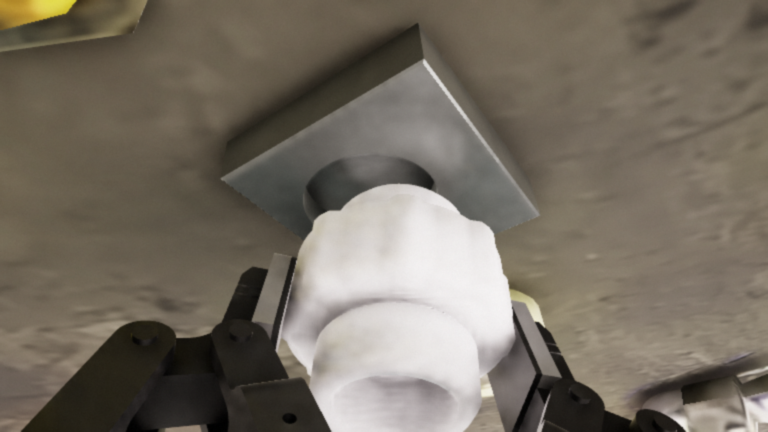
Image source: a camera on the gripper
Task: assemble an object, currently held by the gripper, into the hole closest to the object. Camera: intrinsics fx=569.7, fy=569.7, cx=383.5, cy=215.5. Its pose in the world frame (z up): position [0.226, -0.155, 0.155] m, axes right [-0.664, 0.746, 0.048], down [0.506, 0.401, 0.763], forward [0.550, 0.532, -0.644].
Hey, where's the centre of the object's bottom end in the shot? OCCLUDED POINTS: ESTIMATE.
x=399, y=230

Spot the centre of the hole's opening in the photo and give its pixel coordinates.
x=371, y=202

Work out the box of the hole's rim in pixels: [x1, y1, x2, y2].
[303, 153, 438, 243]

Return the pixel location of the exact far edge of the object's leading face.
x=400, y=272

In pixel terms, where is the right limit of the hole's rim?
x=438, y=198

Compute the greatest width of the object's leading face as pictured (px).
124 px

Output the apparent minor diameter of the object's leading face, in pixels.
90 px

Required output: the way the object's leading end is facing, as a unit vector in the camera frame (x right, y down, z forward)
[0.04, -0.67, 0.74]

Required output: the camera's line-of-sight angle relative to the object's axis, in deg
43.2°

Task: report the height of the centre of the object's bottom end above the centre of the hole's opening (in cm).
0.8 cm

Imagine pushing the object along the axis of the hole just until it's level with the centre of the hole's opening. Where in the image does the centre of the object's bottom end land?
x=398, y=211

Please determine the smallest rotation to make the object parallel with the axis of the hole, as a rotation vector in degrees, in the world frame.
[-9, 3, 0]

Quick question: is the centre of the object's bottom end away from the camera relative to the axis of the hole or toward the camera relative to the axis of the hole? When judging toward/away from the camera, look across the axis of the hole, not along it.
Away

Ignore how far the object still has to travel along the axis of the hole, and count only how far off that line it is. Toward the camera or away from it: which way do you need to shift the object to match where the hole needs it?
Toward

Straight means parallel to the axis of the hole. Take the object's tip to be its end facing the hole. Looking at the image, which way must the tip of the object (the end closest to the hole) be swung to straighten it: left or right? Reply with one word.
left

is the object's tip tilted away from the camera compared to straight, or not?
yes

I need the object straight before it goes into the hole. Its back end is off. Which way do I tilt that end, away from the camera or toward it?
Away from the camera.

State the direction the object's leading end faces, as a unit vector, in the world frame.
[0.04, 0.16, -0.99]

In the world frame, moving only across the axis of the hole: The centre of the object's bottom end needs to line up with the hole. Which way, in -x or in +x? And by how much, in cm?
+x, 0.2 cm

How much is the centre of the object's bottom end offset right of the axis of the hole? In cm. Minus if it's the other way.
0.9

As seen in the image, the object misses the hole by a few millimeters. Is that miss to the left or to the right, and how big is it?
To the right, 9 mm
